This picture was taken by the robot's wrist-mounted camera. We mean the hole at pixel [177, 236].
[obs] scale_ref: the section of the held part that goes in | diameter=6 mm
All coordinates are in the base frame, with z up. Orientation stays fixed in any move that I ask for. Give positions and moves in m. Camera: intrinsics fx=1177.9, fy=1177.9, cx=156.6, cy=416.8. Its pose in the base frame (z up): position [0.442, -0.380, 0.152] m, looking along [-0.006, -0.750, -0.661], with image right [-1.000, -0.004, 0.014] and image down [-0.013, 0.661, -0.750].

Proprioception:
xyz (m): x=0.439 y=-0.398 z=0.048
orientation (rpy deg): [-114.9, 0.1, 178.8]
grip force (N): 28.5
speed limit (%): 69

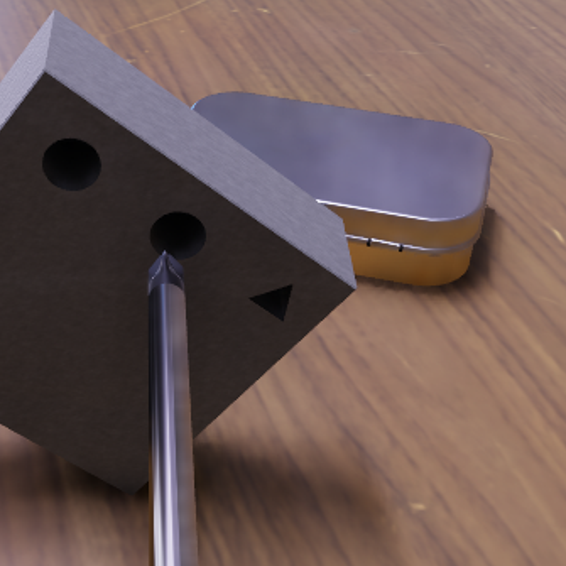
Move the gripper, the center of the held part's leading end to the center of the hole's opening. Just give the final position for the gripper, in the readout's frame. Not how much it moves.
x=0.436 y=-0.422 z=0.037

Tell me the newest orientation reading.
[-114.9, 0.1, 178.8]
